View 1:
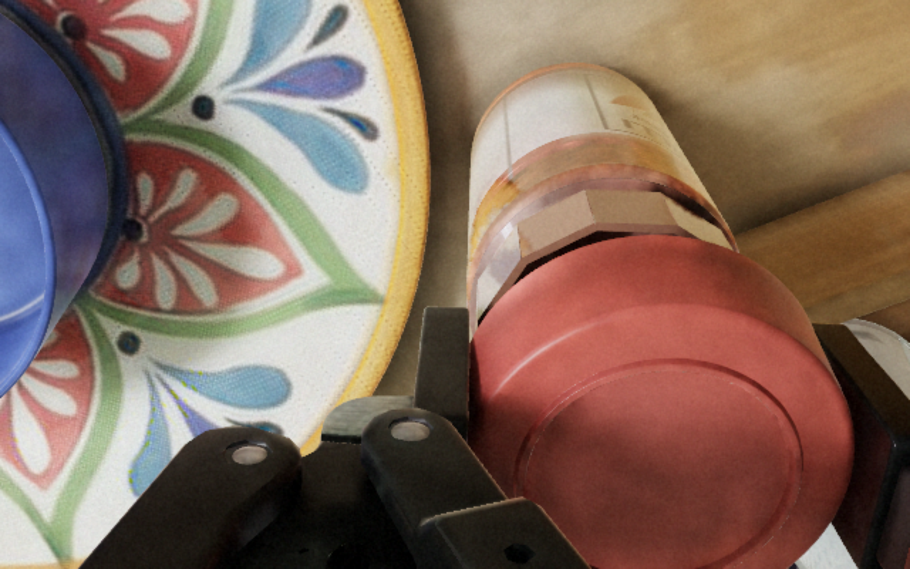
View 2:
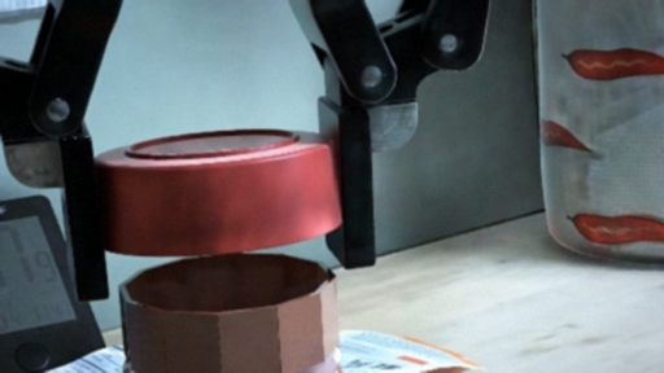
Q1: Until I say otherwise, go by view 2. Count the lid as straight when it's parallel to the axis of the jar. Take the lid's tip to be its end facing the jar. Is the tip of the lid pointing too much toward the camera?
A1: Yes
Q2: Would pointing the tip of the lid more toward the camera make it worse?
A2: Yes
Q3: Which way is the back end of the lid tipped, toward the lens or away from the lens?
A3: Away from the lens
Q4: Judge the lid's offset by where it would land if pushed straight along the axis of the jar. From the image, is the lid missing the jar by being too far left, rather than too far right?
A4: Yes
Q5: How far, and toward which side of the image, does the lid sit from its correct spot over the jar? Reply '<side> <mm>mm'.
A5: left 0.9mm
